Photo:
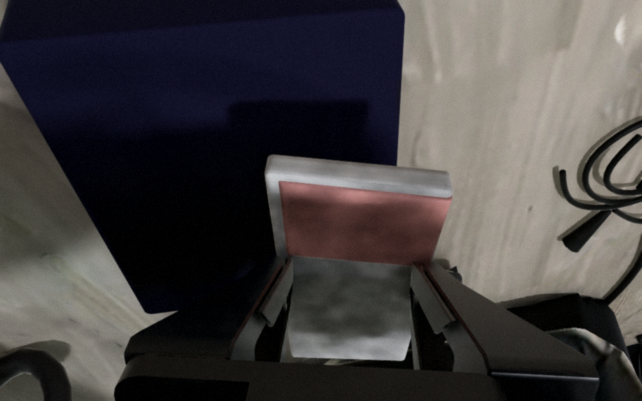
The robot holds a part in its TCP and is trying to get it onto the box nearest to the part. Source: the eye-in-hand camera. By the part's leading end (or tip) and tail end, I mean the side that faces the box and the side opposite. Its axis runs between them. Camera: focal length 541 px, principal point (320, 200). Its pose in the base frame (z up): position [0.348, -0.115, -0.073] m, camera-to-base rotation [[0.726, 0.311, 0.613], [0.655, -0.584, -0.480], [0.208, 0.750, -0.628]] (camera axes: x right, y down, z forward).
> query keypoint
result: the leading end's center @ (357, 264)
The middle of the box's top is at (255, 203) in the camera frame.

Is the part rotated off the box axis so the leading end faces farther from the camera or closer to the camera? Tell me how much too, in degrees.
farther, 6°

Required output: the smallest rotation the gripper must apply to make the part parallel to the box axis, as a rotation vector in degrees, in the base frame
[-7, 15, 0]

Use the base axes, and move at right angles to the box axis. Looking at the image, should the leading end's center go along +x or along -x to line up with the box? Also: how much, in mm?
-x, 11.1 mm

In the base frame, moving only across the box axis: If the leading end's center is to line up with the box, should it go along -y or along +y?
-y

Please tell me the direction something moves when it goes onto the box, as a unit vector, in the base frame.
[0.00, 0.00, -1.00]

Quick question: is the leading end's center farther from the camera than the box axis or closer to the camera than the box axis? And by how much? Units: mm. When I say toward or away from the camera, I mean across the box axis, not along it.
closer, 12.8 mm

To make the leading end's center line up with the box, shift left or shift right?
left

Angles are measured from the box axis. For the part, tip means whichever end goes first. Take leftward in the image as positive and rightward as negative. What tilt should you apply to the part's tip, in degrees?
15°

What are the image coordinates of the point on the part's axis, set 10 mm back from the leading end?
(356, 289)

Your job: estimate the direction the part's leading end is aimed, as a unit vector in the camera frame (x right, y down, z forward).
[0.07, -0.71, 0.70]

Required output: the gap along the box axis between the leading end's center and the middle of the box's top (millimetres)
47.6 mm

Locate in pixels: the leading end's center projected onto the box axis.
(273, 304)

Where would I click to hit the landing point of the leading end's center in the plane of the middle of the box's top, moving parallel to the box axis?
(326, 165)
